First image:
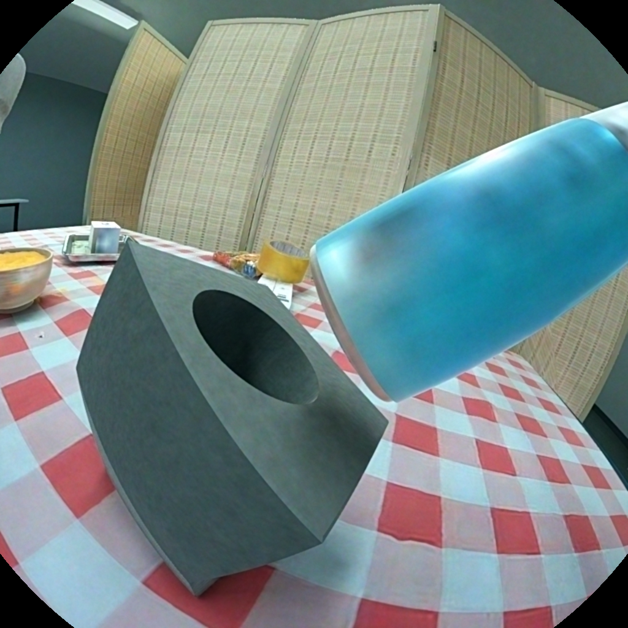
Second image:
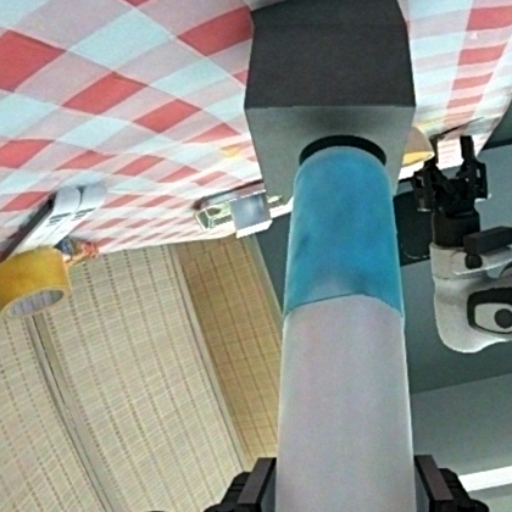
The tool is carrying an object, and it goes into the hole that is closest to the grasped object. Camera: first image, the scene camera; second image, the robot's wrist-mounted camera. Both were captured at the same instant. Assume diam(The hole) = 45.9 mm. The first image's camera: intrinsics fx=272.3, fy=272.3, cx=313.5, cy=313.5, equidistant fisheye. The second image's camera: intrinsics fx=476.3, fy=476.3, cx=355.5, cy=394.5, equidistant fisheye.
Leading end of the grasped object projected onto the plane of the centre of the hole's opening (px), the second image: (341, 143)
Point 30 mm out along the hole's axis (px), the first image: (329, 263)
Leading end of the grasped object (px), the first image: (350, 324)
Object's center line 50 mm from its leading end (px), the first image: (516, 237)
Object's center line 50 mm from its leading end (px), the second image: (342, 257)
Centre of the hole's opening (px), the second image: (342, 160)
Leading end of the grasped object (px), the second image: (342, 180)
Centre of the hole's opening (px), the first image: (260, 341)
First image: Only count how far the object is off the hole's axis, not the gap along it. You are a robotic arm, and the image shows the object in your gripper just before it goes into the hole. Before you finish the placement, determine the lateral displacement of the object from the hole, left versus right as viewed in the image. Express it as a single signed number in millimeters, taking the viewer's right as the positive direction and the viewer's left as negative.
+15 mm
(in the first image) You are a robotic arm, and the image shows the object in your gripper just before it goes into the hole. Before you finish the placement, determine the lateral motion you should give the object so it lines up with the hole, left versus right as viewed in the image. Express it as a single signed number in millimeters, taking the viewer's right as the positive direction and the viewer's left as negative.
-15 mm
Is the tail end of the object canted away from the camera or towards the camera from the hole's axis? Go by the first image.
Towards
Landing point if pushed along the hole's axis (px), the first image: (294, 381)
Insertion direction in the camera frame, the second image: [-0.02, -1.00, 0.10]
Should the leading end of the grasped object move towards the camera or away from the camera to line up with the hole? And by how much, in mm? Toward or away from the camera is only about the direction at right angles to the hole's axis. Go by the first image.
Away, 5 mm
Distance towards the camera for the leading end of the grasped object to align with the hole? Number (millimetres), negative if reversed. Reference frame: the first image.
-5
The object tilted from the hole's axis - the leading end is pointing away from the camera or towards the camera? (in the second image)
Away
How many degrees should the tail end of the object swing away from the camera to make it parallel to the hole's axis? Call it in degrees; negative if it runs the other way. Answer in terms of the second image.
+19.6
